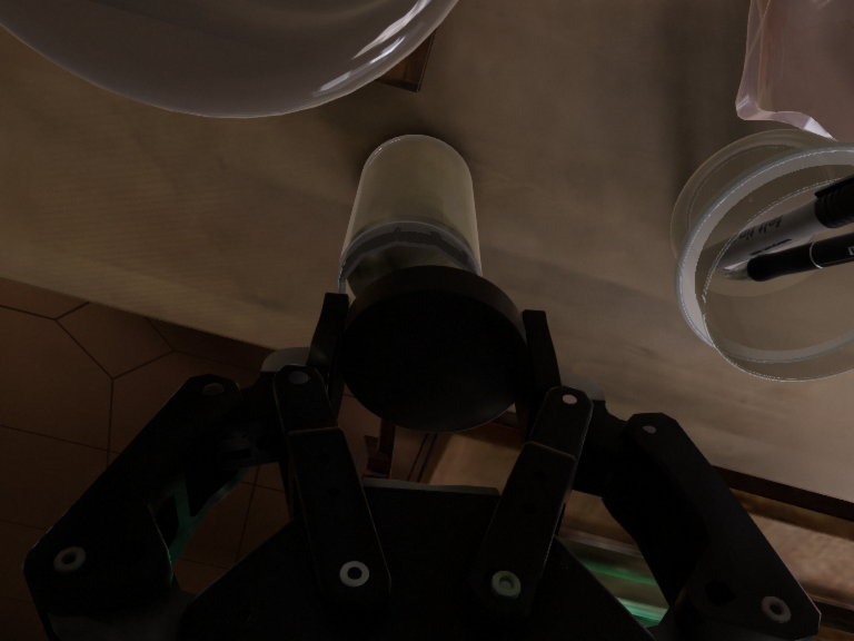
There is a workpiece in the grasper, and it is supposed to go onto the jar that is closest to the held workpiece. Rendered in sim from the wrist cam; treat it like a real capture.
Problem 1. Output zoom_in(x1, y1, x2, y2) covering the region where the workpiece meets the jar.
zoom_in(290, 100, 690, 500)
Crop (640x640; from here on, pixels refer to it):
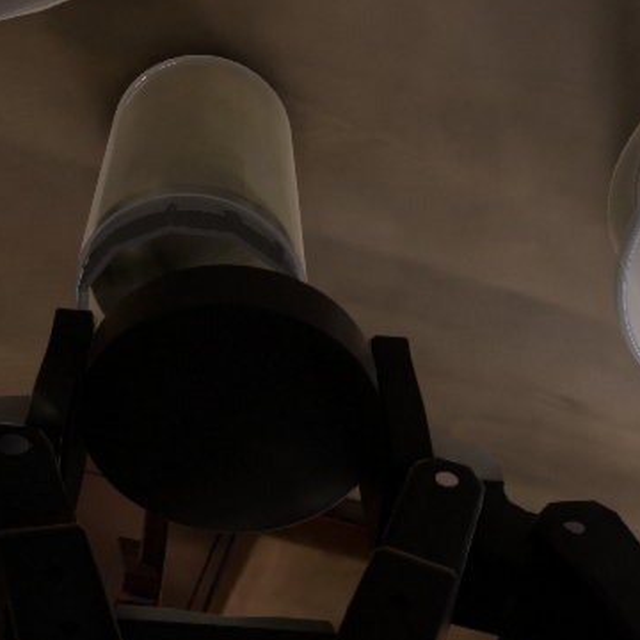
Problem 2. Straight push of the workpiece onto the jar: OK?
No. Tilt the workpiece's back end 3° to the near side, pivoting on its leading end. Move the workpiece 9 mm left and 4 mm to the far side. Then guide it straight on.
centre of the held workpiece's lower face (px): (230, 383)
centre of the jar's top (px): (188, 329)
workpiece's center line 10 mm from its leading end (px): (229, 419)
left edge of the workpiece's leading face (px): (85, 373)
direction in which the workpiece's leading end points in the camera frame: [0.03, -0.59, 0.80]
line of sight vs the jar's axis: 33°
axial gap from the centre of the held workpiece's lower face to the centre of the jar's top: 24 mm
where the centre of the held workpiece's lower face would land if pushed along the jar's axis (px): (233, 313)
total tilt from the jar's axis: 3°
